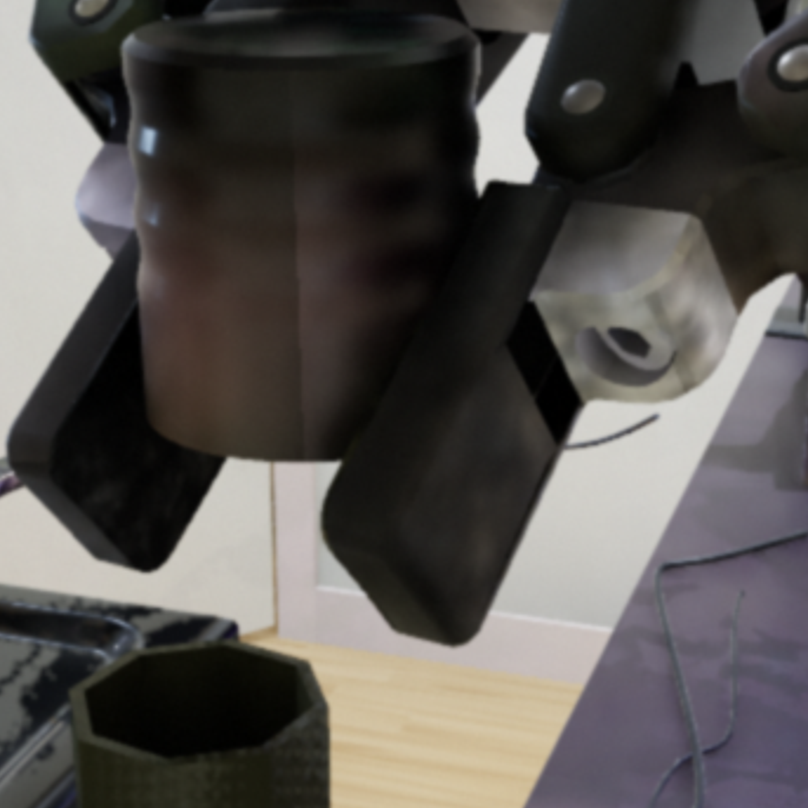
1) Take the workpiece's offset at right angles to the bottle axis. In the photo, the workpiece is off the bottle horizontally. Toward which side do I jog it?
The left side
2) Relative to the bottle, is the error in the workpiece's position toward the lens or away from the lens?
Away from the lens
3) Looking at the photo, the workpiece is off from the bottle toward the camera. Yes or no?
No
